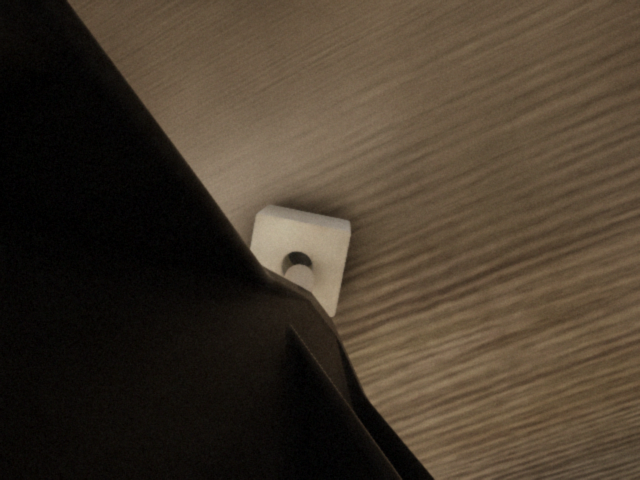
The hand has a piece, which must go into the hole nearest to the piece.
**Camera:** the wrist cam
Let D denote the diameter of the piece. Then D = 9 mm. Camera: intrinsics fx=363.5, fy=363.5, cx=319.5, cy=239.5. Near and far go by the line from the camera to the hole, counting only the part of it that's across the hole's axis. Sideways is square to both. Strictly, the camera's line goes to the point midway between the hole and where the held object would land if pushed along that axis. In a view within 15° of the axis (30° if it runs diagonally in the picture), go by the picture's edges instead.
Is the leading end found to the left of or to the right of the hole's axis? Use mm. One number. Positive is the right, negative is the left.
2.1
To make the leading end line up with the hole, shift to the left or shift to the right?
Left
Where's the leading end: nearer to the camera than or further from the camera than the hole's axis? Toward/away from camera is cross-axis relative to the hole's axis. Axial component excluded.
Further
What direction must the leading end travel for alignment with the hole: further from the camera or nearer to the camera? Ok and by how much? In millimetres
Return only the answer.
2.2 mm nearer
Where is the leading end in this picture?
[299, 278]
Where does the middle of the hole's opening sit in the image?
[296, 266]
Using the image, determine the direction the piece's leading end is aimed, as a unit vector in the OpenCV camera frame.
[0.05, -0.26, 0.97]
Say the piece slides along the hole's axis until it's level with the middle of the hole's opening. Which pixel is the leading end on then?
[300, 275]
